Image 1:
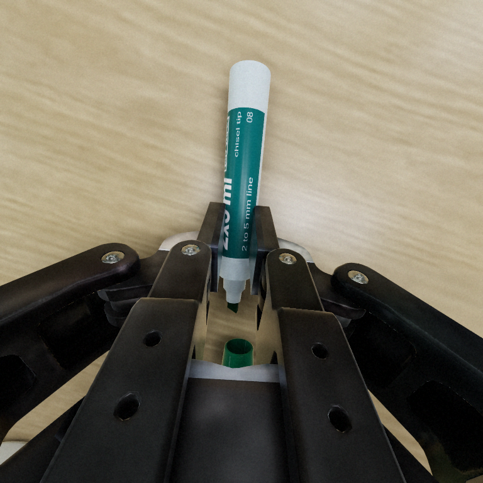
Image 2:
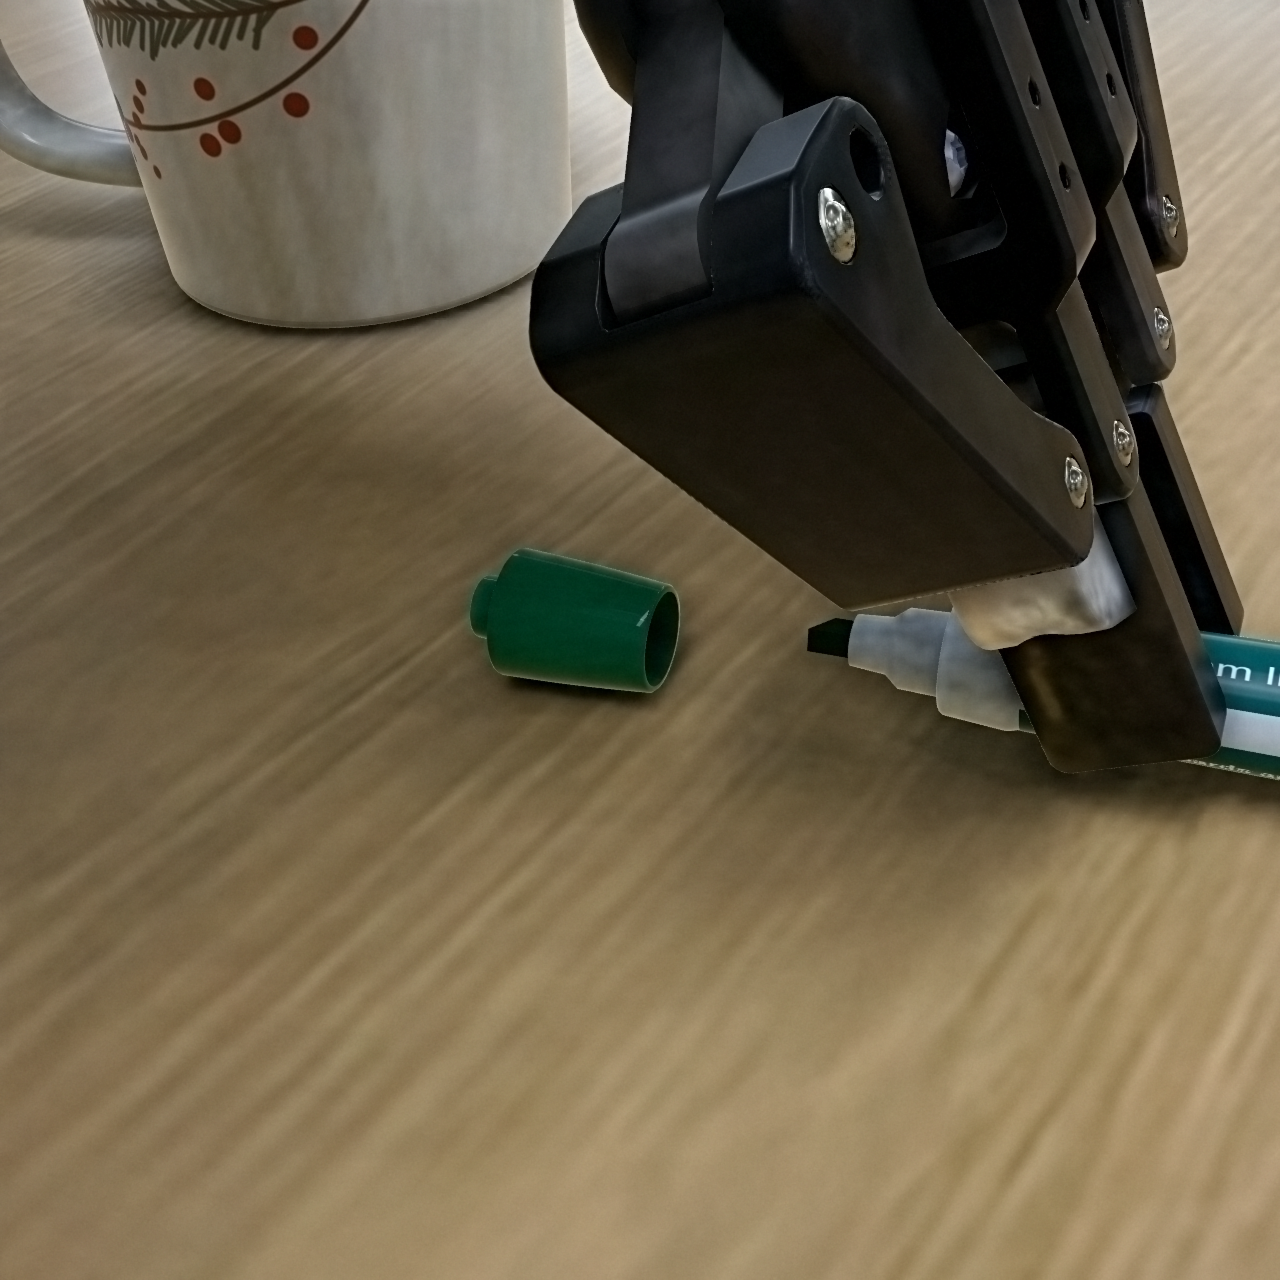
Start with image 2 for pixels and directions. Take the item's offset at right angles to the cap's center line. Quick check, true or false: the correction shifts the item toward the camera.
True
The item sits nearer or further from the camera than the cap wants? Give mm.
Further, 2 mm.
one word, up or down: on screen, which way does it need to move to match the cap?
down
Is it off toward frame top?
Yes
